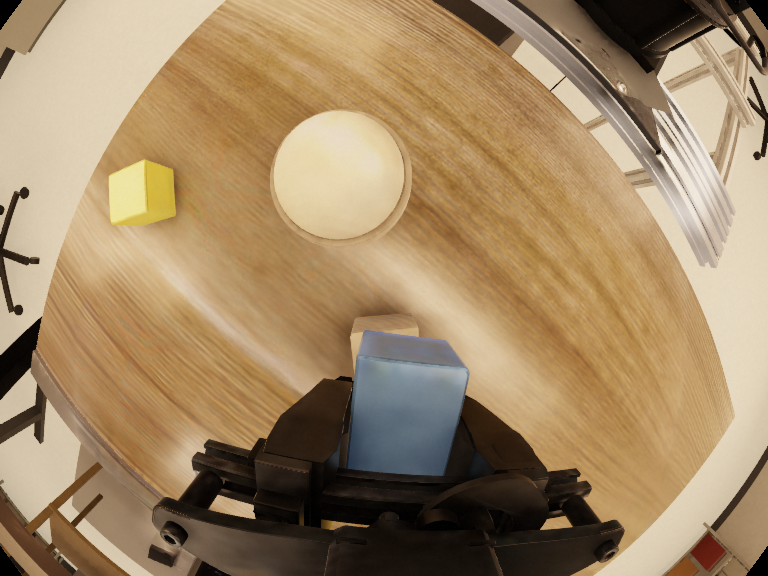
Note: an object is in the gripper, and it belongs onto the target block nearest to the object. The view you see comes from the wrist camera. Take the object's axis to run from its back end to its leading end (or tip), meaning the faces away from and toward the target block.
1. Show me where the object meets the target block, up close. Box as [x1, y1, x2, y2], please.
[240, 270, 510, 540]
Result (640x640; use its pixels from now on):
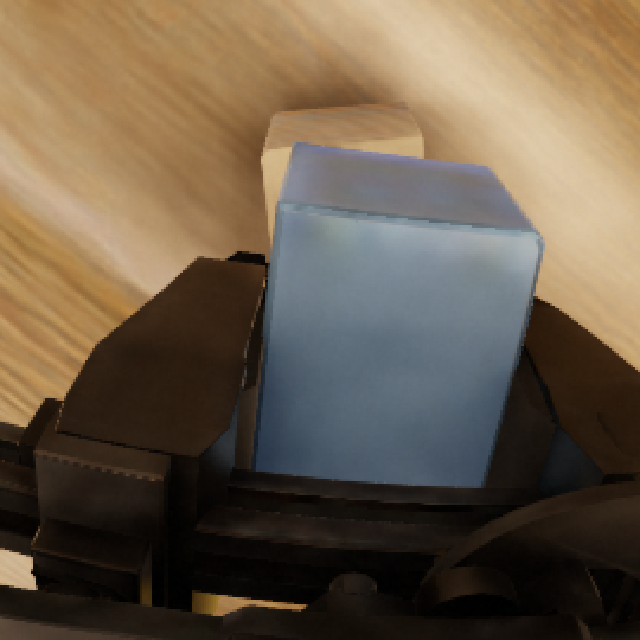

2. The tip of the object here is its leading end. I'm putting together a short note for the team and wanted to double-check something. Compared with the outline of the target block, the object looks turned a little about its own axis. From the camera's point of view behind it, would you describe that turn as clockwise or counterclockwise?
Clockwise

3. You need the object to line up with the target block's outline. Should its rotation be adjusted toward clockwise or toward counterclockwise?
It should be adjusted toward counterclockwise.

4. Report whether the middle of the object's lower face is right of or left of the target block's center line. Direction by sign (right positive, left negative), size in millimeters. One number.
+1.9

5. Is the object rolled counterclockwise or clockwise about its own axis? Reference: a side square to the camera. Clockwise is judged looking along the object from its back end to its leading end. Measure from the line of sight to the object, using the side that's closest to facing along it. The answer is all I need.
clockwise

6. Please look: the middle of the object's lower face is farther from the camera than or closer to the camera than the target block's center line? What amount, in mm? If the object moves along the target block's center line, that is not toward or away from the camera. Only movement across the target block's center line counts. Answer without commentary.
closer, 5.1 mm

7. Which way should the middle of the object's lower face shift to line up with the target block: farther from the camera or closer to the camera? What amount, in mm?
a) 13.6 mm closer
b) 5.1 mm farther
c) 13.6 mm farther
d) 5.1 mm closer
b

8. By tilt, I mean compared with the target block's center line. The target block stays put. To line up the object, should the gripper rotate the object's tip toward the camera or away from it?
Rotate the tip 2.3° toward the camera.

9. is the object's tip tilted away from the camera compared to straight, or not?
yes

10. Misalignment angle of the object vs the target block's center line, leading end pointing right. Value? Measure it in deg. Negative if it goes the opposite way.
+0.9

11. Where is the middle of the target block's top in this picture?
(352, 293)

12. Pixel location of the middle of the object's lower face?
(368, 337)

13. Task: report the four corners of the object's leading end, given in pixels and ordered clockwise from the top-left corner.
(292, 140), (497, 164), (429, 491), (255, 474)

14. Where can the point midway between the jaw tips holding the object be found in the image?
(369, 345)

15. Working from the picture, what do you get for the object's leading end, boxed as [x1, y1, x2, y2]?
[255, 140, 497, 491]

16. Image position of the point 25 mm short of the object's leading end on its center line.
(374, 426)

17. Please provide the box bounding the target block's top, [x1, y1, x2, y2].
[258, 134, 434, 424]

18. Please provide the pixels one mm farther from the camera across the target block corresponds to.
4.6

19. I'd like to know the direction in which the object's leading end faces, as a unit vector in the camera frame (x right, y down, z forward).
[0.00, -0.09, 1.00]

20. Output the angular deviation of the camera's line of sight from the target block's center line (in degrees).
26.8°

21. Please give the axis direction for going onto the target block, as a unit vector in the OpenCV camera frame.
[-0.02, -0.13, 0.99]

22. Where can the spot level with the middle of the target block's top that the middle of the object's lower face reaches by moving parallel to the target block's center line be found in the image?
(360, 268)

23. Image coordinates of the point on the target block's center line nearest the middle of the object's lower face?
(358, 365)
